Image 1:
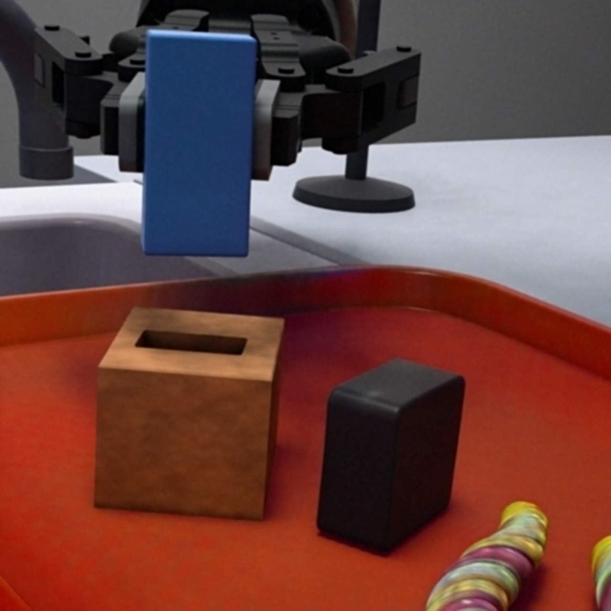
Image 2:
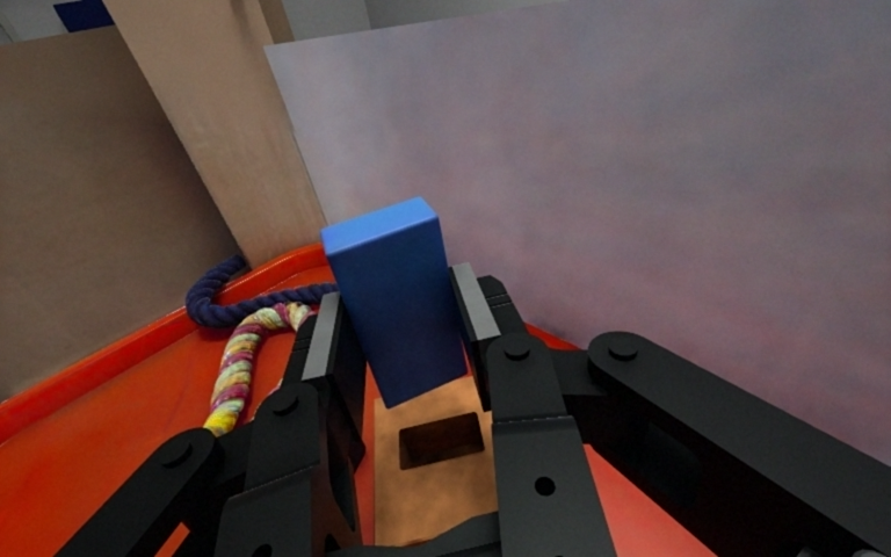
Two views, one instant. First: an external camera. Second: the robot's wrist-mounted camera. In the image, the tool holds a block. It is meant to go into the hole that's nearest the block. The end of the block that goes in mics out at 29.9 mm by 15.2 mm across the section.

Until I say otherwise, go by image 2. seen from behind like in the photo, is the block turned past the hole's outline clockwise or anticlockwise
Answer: anticlockwise
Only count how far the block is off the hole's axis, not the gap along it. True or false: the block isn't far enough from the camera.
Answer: False
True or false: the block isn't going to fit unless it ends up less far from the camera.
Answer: True
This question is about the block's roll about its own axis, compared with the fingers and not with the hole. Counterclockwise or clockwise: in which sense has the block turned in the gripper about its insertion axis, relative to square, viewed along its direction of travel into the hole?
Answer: Counterclockwise
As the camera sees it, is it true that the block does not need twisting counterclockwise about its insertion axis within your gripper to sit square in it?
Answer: Yes
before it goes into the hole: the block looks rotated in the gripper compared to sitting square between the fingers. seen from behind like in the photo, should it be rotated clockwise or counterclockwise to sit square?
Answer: clockwise
